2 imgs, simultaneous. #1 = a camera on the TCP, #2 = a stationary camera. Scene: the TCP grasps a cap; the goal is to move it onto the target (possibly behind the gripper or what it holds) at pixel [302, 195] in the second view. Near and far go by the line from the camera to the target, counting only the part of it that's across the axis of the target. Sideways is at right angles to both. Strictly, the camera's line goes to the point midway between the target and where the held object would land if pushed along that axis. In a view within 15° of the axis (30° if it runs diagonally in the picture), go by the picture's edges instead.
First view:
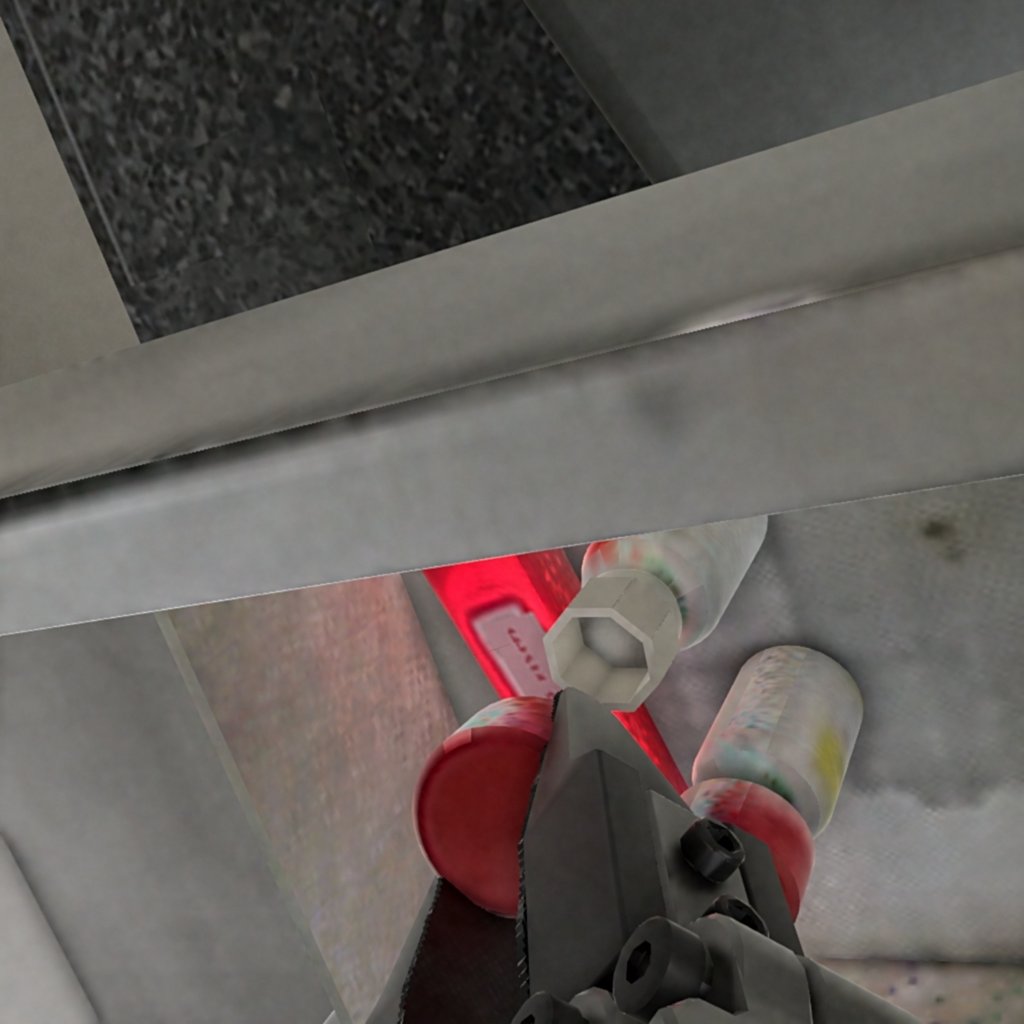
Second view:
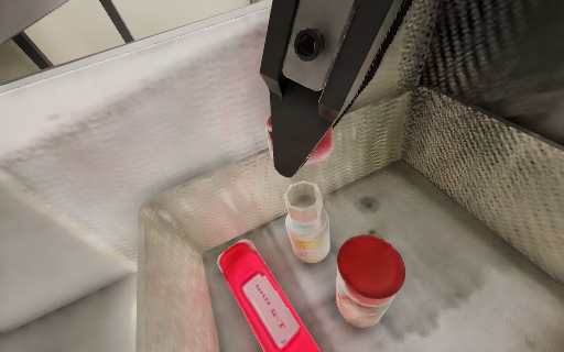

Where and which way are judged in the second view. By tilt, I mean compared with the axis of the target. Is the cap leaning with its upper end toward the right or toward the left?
Its upper end is leaning toward the right.
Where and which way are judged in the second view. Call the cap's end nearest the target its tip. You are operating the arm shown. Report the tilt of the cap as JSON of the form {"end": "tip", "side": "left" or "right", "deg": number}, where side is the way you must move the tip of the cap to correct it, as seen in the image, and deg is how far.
{"end": "tip", "side": "right", "deg": 4}
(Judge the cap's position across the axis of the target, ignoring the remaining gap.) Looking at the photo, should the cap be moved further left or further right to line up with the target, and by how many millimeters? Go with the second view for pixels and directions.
Further left, 2.0 mm
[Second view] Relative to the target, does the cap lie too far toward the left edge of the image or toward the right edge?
It lies too far toward the right edge.
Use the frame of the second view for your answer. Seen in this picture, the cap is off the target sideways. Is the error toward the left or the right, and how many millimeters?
Toward the right, 2.0 mm
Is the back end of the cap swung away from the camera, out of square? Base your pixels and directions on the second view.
Yes
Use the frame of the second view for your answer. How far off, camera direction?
0.8 mm too close to the camera.
